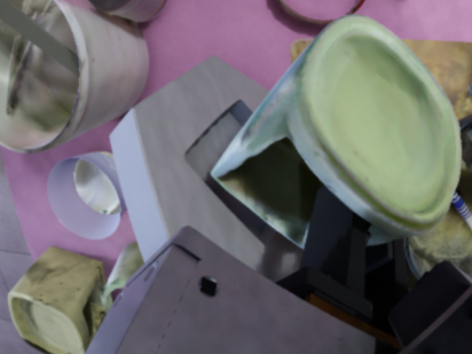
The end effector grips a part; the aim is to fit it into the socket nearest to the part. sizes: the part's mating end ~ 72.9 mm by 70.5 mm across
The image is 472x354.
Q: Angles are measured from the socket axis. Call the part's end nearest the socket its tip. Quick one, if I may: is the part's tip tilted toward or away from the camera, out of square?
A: Away
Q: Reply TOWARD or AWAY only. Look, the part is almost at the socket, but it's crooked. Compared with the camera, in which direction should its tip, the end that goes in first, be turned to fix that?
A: TOWARD
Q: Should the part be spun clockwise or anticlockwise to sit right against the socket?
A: clockwise
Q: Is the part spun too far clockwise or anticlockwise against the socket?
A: anticlockwise
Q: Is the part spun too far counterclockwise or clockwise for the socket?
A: Counterclockwise
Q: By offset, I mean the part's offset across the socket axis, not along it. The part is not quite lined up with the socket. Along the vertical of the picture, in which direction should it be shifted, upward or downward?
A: Upward
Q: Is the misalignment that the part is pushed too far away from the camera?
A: No
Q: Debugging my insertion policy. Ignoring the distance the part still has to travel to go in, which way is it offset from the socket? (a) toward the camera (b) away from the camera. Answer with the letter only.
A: a
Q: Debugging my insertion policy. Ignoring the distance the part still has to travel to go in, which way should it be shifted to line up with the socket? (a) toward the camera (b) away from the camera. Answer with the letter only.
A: b
